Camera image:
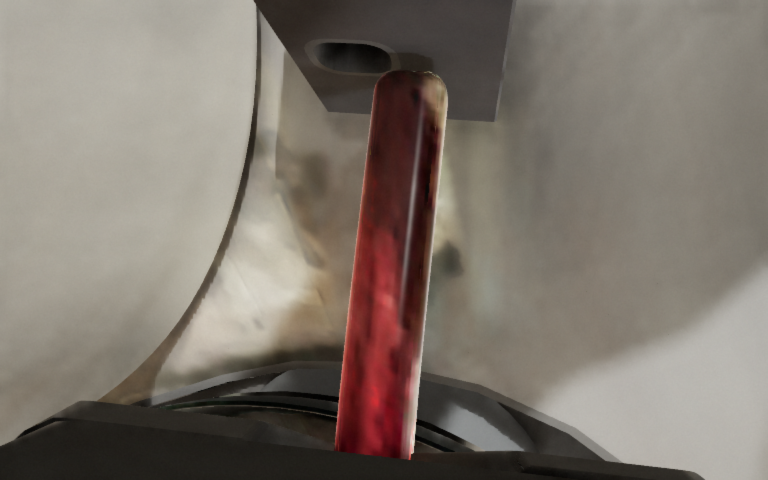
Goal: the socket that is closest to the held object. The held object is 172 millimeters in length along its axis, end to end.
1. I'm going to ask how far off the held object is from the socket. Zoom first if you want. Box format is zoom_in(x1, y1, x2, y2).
zoom_in(220, 0, 630, 410)
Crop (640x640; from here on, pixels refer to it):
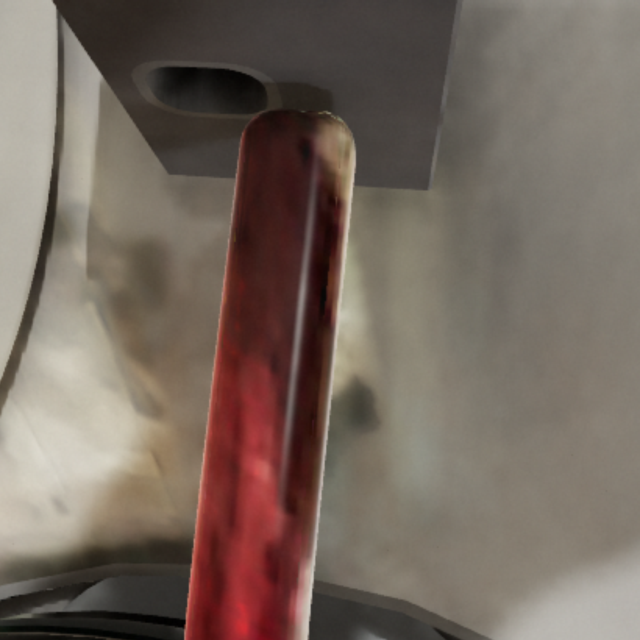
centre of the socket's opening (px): (208, 91)
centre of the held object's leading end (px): (301, 117)
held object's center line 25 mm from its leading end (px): (283, 299)
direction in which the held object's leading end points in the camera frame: [0.10, -0.99, 0.09]
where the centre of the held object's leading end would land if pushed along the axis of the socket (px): (303, 97)

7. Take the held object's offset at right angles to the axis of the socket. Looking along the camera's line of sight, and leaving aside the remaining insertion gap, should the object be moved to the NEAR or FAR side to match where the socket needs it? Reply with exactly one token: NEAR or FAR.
FAR

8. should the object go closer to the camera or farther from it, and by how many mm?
farther from the camera, 2.2 mm
